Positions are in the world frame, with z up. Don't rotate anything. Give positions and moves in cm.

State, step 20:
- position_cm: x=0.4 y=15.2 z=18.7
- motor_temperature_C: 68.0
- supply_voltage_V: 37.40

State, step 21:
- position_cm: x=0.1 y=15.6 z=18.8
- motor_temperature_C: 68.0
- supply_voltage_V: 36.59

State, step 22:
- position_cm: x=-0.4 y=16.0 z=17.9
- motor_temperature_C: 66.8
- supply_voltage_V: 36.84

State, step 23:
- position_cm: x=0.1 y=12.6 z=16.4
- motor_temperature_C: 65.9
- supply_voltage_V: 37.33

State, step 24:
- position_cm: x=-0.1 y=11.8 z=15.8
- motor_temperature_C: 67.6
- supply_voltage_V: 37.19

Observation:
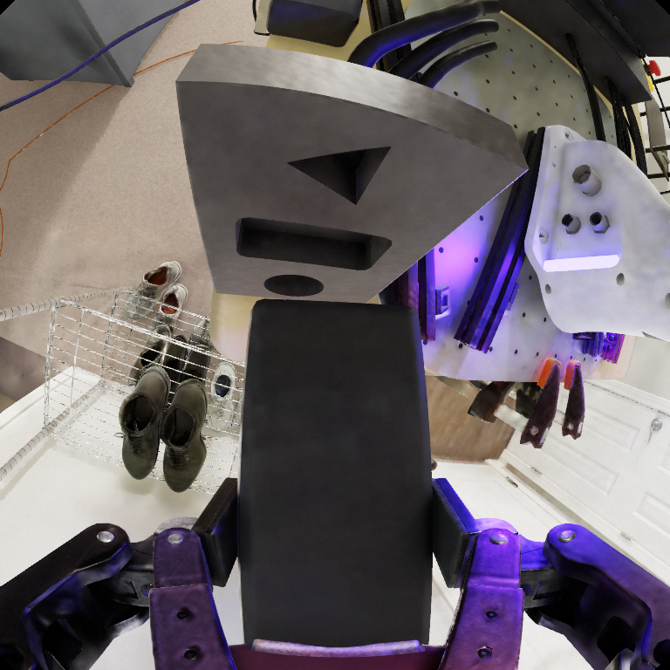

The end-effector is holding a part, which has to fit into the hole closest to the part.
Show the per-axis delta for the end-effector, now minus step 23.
x=-0.2 y=-0.8 z=-0.6
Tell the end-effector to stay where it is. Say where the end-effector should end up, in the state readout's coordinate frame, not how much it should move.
x=-0.1 y=11.8 z=15.8
